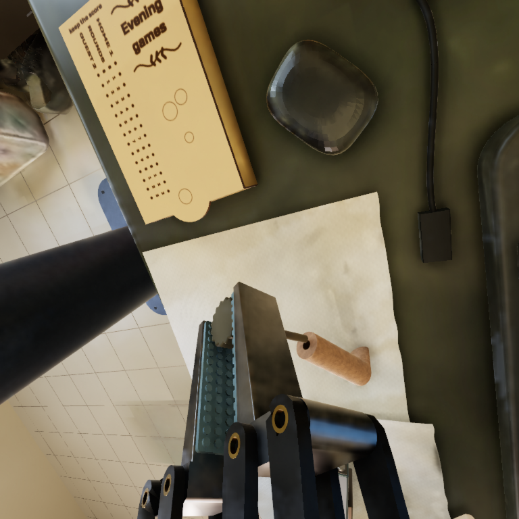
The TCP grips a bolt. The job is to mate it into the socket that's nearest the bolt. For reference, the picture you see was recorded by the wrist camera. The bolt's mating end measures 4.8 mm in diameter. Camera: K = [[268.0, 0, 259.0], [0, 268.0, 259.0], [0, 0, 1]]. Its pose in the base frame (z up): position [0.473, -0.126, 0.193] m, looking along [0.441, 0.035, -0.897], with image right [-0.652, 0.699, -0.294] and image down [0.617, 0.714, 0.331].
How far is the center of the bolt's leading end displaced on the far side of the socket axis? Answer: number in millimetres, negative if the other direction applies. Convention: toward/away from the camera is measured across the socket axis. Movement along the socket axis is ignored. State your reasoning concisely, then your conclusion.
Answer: Leading end at (305, 339), socket at (306, 344)
Gap along the axis ≈ 4.2 mm
Pushed straight in, it lands at (310, 341)
Its miss has a component of 2.0 px nearer to the camera
Scale that way ≈ 1.13 px/mm
Offset = 2.0 / 1.13 = 1.8 mm
Final answer: -1.8
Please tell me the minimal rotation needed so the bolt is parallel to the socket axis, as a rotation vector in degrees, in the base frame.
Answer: [11, -2, -4]
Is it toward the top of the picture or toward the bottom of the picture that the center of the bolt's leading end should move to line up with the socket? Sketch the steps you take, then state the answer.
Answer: Leading end at (305, 339), socket at (306, 344)
Gap along the axis ≈ 4.2 mm
Pushed straight in, it lands at (310, 341)
Its miss has a component of 4.8 px toward the top of the picture
Scale that way ≈ 1.62 px/mm
Offset = 4.8 / 1.62 = 3.0 mm
Final answer: down
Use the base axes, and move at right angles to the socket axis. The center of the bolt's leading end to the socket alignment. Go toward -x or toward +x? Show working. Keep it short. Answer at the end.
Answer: Move toward the bottom of the picture ≈ 3.0 mm, along [0.75, 0.29, 0.59]
Move further from the camera ≈ 1.8 mm, along [0.66, -0.33, -0.67]
x: 3.0 × 0.75 + 1.8 × 0.66 = 3.4 mm
Final answer: +x
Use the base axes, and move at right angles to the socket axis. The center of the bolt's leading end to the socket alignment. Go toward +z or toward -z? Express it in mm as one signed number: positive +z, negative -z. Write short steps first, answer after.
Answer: Move toward the bottom of the picture ≈ 3.0 mm, along [0.75, 0.29, 0.59]
Move further from the camera ≈ 1.8 mm, along [0.66, -0.33, -0.67]
z: 3.0 × 0.59 + 1.8 × -0.67 = 0.6 mm
Final answer: 0.6
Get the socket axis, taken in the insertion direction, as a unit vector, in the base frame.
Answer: [0.00, 0.90, -0.45]
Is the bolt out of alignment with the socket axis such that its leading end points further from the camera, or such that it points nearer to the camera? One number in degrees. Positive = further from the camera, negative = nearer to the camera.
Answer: 5
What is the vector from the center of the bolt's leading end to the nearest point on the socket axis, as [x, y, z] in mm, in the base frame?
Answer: [3.4, 0.3, 0.6]
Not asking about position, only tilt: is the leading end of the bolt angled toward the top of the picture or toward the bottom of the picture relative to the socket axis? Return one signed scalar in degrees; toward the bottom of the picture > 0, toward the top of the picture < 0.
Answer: -11
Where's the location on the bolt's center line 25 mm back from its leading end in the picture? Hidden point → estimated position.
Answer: (275, 332)
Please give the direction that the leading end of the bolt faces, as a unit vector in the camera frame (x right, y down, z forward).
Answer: [0.78, 0.31, 0.54]
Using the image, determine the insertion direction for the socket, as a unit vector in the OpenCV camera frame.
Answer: [0.76, 0.49, 0.43]
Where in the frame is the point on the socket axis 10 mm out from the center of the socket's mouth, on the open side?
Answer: (295, 339)
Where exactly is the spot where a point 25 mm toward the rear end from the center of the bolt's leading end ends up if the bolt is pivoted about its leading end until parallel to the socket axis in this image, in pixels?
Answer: (276, 323)
